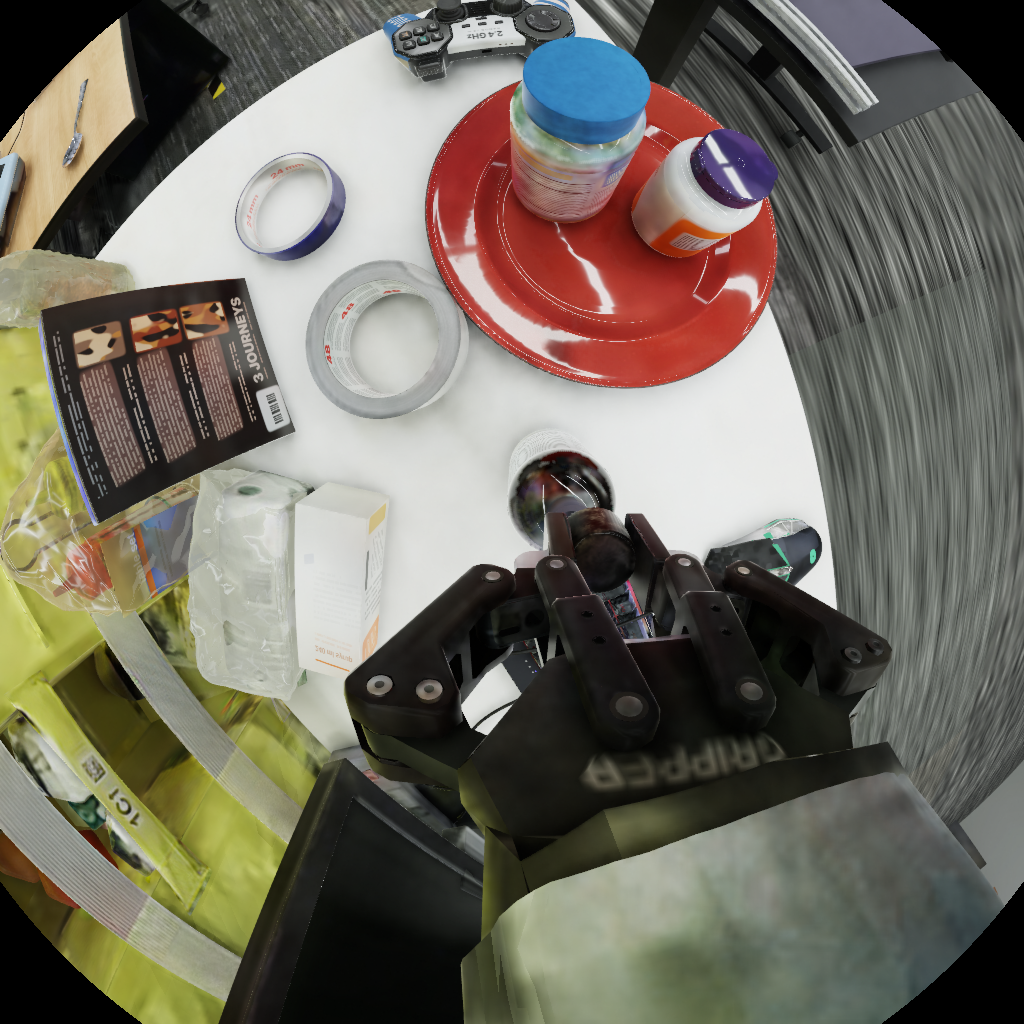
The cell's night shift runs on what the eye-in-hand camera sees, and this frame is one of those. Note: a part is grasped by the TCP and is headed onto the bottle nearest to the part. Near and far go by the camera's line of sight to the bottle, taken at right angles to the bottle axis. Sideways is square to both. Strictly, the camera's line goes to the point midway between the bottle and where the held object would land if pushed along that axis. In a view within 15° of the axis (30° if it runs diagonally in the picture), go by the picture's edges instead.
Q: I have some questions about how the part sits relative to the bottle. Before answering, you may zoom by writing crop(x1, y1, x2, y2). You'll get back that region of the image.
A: crop(500, 440, 640, 580)
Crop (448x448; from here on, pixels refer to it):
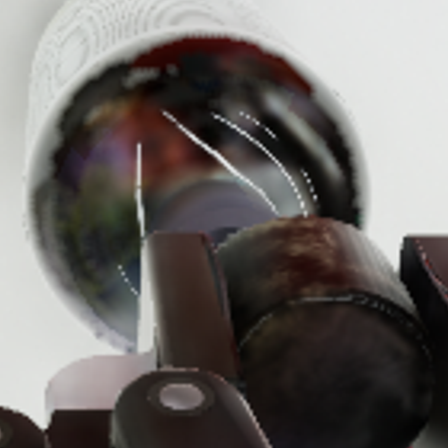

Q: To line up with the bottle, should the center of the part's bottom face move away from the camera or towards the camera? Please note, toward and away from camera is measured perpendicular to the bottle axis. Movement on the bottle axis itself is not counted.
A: Away

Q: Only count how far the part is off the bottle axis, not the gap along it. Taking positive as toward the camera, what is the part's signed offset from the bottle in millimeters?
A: +3.6 mm

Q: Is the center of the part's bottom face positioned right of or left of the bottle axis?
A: Right

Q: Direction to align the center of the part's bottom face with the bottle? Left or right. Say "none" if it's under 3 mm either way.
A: Left

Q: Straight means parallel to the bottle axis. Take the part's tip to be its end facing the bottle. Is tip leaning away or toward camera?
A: toward

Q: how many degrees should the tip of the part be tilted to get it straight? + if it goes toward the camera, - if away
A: -6°
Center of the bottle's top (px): [230, 282]
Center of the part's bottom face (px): [293, 313]
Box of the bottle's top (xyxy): [153, 207, 308, 353]
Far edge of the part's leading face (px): [327, 398]
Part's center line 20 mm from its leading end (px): [324, 397]
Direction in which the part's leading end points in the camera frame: [-0.01, -0.41, 0.91]
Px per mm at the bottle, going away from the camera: 6.6
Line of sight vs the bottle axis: 22°
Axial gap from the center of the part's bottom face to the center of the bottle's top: 26.4 mm
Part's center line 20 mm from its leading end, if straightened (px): [324, 380]
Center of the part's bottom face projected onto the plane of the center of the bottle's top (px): [261, 243]
